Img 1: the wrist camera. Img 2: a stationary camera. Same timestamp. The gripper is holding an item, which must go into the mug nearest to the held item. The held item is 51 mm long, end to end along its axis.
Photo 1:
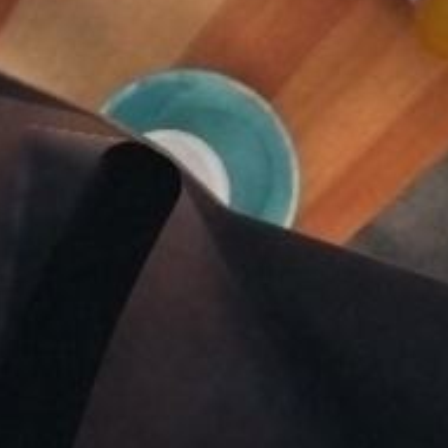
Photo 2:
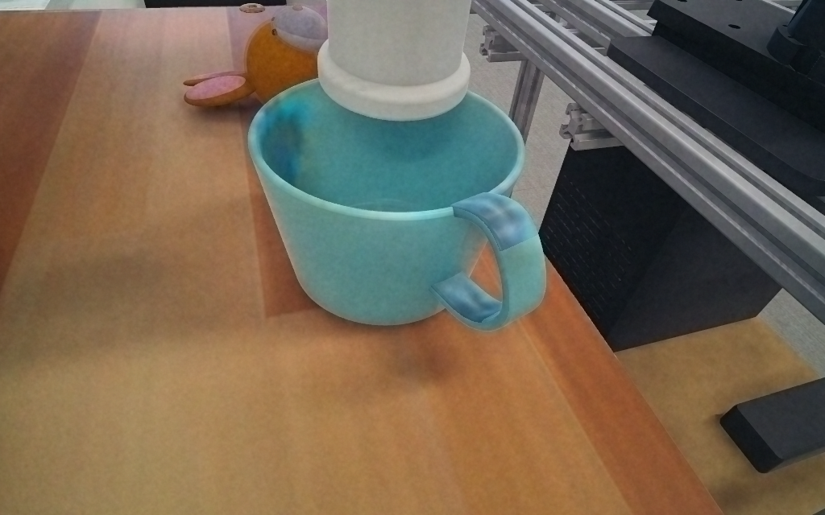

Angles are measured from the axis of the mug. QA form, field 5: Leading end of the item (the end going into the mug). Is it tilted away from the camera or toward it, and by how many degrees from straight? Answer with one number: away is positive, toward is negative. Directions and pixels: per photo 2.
5°
